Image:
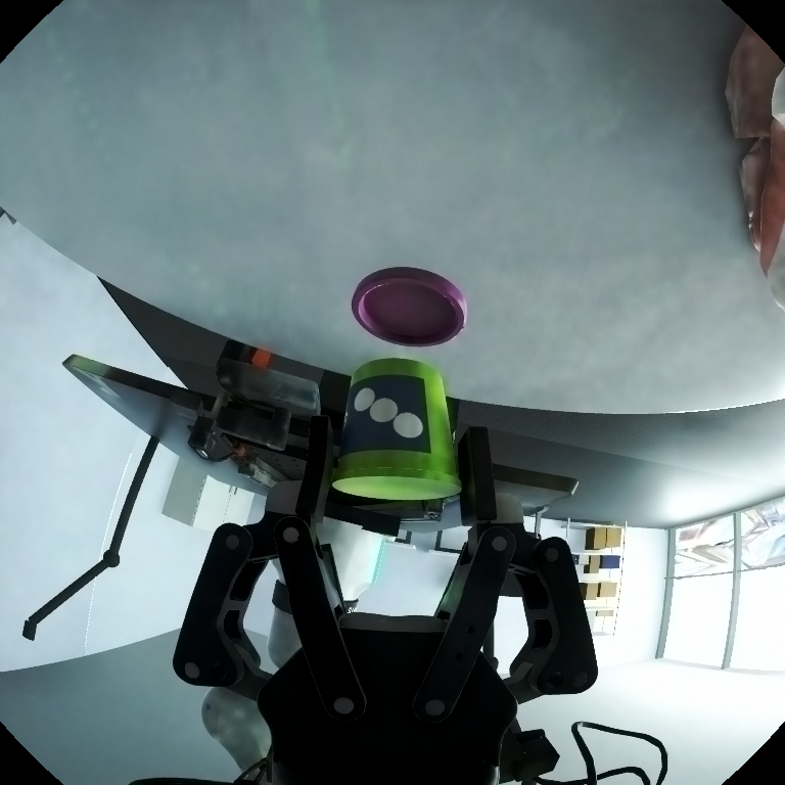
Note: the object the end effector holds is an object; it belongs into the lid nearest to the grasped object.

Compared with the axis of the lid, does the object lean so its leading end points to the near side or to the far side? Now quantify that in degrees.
1° to the far side

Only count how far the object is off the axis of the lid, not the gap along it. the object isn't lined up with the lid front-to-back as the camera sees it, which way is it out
back, away from the camera

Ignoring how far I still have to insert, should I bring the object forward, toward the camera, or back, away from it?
I should bring it forward.

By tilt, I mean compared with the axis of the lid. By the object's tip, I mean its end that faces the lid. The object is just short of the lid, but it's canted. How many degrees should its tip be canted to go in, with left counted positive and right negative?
-8°
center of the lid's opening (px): (407, 316)
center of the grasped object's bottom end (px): (396, 379)
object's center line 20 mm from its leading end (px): (394, 424)
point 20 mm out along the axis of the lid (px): (399, 354)
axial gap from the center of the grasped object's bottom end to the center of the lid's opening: 2.64 cm
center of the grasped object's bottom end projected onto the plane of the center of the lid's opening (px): (407, 329)
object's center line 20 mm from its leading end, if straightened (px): (387, 423)
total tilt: 8°
